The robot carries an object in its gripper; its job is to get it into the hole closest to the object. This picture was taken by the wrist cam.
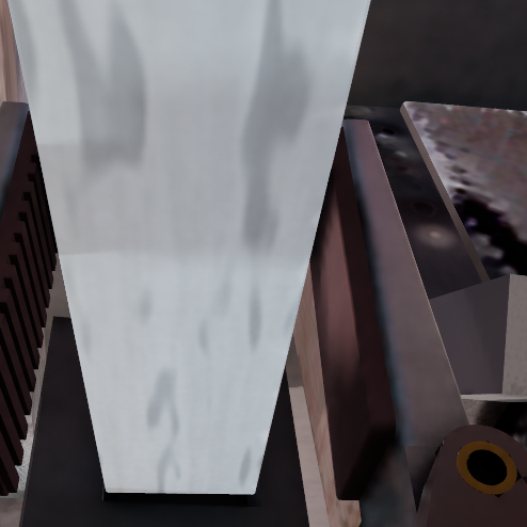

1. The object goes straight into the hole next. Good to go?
Not yet. Tilt the object's tail end 4 deg right and 9 deg away from the camera, pivoting on its leading end. Then push it straight in.
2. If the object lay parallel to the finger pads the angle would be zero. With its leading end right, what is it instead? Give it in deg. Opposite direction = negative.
0
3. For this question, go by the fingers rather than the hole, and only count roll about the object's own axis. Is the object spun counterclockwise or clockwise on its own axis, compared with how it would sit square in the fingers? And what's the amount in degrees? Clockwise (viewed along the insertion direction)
0 deg
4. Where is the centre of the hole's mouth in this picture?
(182, 470)
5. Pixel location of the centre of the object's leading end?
(181, 463)
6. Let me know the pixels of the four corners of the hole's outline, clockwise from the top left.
(106, 436), (255, 443), (261, 507), (101, 501)
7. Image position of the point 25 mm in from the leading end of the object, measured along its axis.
(182, 419)
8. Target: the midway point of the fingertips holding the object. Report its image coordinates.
(187, 165)
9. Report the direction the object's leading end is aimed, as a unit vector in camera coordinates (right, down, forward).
[-0.07, 0.53, 0.84]
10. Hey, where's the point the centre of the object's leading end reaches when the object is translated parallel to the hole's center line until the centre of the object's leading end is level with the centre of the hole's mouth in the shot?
(180, 471)
